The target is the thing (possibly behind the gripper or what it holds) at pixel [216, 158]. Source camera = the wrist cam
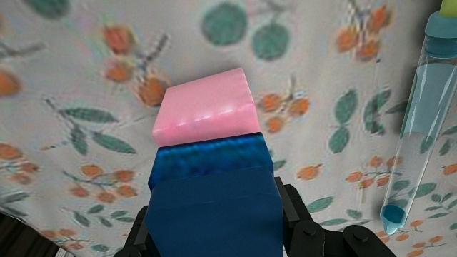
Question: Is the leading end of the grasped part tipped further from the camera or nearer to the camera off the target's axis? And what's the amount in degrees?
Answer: further, 5°

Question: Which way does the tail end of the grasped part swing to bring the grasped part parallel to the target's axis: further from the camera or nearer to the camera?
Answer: further

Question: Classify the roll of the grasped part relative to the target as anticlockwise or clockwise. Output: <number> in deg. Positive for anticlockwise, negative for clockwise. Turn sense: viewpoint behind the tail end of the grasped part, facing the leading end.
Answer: -8

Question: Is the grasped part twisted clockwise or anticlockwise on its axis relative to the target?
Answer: clockwise

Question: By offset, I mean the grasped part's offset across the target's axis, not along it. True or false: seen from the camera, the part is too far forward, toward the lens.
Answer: False

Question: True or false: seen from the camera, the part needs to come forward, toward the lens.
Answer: True

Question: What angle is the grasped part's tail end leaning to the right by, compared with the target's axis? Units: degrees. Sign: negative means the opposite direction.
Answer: 1

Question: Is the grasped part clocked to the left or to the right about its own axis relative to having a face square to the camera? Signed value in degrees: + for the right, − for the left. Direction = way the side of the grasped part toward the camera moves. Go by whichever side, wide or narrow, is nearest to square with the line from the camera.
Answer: -6
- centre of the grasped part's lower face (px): (217, 176)
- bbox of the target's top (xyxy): [148, 105, 271, 198]
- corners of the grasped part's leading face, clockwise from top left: (157, 146), (262, 130), (266, 201), (181, 214)
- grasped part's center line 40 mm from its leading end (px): (221, 228)
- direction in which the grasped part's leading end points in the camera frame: [-0.08, -0.50, 0.86]
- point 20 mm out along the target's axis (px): (217, 179)
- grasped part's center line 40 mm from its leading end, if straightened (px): (220, 232)
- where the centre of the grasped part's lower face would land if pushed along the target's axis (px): (217, 161)
